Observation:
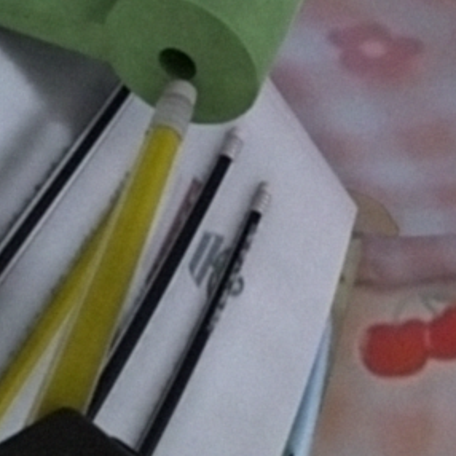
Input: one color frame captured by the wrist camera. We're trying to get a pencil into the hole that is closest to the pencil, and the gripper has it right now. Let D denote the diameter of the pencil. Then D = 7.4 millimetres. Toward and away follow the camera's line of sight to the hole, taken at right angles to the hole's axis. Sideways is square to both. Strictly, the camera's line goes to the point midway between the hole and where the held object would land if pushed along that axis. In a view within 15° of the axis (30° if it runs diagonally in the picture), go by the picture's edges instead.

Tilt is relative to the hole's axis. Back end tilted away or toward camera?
toward

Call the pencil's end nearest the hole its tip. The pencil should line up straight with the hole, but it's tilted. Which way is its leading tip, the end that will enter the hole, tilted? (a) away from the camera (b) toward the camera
a

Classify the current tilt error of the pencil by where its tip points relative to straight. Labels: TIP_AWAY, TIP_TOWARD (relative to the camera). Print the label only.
TIP_AWAY

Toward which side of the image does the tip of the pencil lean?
Left

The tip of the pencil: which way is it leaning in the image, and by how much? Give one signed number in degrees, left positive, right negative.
7°

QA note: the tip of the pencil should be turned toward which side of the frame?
Right

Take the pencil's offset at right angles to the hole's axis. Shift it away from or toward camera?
Toward

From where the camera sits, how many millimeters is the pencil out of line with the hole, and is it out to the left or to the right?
3.7 mm, to the right

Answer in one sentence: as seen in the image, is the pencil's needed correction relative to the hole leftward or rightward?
Its needed correction is leftward.

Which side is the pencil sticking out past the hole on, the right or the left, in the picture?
right
